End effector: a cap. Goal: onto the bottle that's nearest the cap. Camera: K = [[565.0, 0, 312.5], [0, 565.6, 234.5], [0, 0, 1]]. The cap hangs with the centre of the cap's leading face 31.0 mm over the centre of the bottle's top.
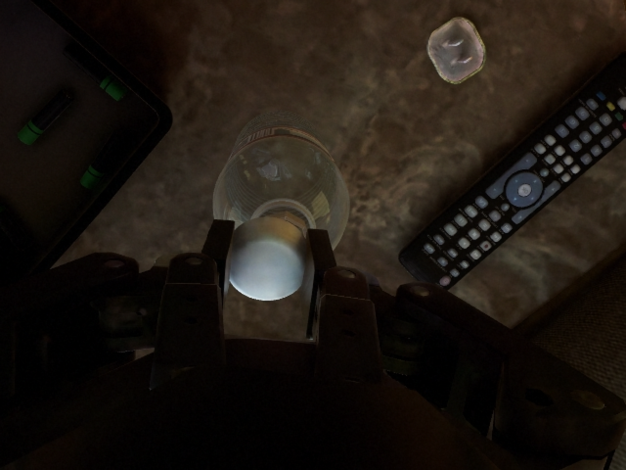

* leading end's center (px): x=267, y=251
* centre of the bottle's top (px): x=282, y=243
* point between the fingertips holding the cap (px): x=267, y=252
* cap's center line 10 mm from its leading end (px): x=266, y=269
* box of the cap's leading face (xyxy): [227, 216, 308, 283]
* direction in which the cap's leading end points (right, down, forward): [-0.03, -0.54, 0.84]
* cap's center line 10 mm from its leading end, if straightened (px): x=267, y=262
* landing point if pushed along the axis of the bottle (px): x=268, y=223
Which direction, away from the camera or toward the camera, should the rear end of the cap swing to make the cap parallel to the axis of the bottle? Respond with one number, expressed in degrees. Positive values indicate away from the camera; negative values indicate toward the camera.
-14
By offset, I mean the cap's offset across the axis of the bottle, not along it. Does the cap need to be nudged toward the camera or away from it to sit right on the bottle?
Away from it
